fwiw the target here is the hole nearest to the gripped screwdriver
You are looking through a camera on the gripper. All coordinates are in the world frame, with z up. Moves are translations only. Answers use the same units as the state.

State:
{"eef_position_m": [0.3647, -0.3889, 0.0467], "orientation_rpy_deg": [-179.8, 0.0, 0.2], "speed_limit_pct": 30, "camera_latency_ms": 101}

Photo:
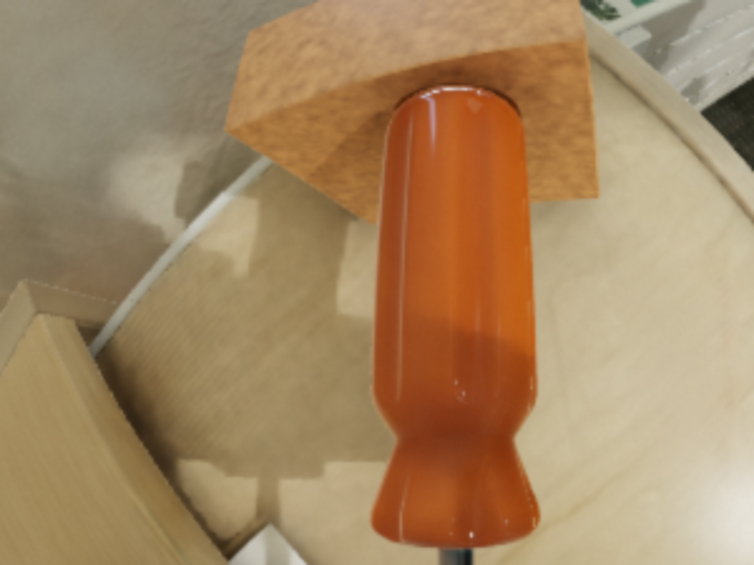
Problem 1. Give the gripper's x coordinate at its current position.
0.3647
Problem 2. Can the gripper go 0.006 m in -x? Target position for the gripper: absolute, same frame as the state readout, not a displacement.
[0.3587, -0.3889, 0.0467]
